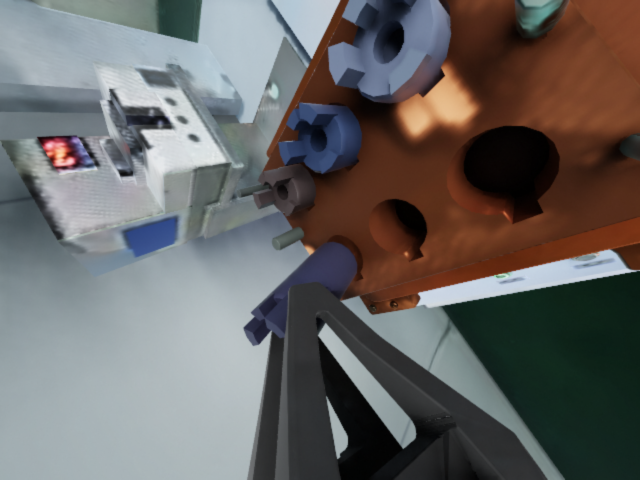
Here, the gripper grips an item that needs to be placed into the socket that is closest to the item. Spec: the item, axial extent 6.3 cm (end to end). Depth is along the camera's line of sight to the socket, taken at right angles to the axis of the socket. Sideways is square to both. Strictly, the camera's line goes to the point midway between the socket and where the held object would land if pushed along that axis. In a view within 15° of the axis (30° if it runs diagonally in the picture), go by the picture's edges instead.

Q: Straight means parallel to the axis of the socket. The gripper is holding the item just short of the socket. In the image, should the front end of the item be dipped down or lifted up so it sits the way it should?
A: down
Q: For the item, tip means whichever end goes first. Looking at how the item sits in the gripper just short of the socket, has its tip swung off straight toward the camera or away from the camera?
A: Its tip has swung 7° away from the camera.
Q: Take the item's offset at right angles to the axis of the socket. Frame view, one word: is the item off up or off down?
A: up
